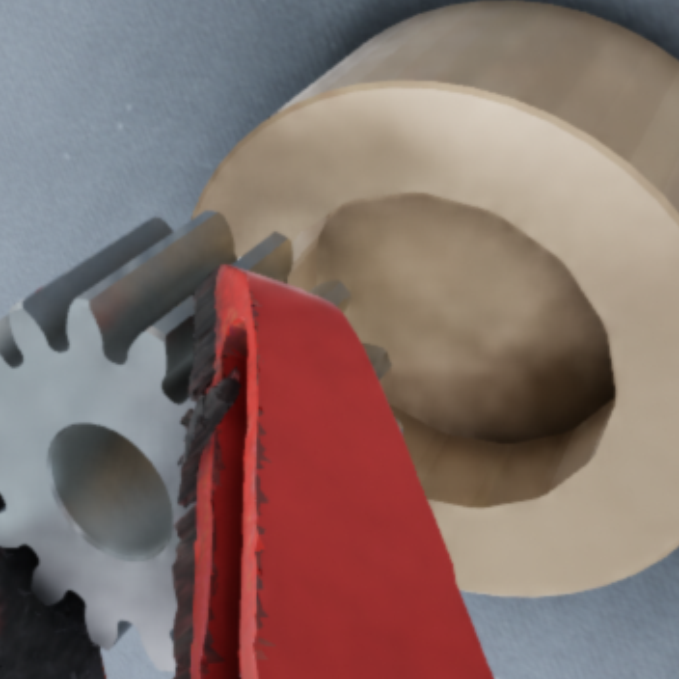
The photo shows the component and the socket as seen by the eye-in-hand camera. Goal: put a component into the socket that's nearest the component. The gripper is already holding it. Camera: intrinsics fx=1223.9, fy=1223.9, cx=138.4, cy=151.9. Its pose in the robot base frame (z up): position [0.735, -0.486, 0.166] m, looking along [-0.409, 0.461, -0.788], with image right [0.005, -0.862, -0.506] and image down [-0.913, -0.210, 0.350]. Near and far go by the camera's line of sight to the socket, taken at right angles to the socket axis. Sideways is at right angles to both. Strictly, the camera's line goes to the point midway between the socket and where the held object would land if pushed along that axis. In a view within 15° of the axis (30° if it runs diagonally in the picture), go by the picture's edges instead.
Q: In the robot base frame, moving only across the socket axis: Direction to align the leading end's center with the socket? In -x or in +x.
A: -x

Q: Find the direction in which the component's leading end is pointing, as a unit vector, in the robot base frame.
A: [-0.03, -0.06, -1.00]

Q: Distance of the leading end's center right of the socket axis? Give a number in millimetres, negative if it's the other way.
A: -16.5

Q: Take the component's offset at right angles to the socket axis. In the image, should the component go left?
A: No

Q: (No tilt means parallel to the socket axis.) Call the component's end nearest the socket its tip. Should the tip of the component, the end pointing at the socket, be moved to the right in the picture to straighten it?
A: No

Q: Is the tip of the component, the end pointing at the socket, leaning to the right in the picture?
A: Yes

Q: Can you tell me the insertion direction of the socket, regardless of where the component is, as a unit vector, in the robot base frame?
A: [0.00, 0.00, -1.00]

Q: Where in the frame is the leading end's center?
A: [233, 378]

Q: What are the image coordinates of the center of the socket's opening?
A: [430, 355]

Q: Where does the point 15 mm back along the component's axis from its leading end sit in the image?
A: [163, 442]

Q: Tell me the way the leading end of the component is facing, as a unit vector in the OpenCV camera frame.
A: [0.56, -0.31, 0.77]

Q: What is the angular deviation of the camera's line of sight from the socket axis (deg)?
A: 35

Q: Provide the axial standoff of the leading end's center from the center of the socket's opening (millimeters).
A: 19.7

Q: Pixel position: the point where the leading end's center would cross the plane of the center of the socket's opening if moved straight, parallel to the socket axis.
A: [300, 303]

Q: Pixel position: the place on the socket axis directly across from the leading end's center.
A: [373, 440]

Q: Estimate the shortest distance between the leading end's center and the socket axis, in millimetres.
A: 17.6
